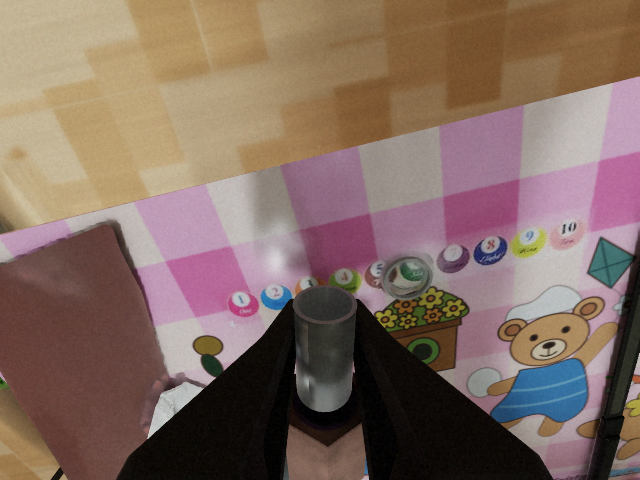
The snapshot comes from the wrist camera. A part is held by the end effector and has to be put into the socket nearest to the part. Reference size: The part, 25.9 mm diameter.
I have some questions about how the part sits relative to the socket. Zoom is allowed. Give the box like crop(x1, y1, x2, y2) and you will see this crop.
crop(240, 220, 470, 450)
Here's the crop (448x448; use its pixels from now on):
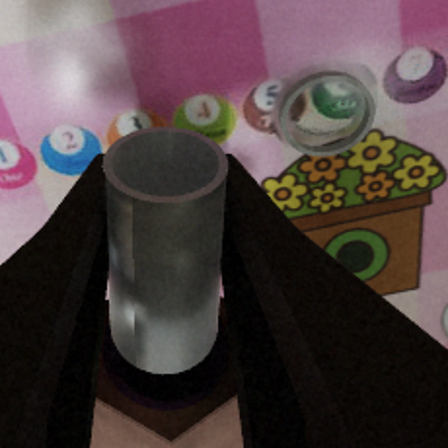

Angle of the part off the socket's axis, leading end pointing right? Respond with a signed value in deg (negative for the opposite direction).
-0.8

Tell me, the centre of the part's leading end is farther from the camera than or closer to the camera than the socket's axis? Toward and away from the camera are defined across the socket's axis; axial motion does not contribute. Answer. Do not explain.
Farther

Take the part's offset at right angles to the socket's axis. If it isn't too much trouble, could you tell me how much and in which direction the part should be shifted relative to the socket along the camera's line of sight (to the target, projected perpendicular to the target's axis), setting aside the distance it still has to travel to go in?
3.1 mm toward the camera
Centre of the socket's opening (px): (165, 342)
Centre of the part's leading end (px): (163, 321)
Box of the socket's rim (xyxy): [110, 295, 221, 401]
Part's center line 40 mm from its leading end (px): (165, 187)
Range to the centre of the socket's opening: 14.2 cm
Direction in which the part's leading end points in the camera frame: [0.00, 0.92, 0.38]
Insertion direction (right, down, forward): [0.01, 0.92, 0.39]
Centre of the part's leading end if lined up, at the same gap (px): (165, 332)
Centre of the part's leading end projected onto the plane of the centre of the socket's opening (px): (164, 331)
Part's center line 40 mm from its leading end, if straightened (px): (162, 189)
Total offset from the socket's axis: 0.0031 m
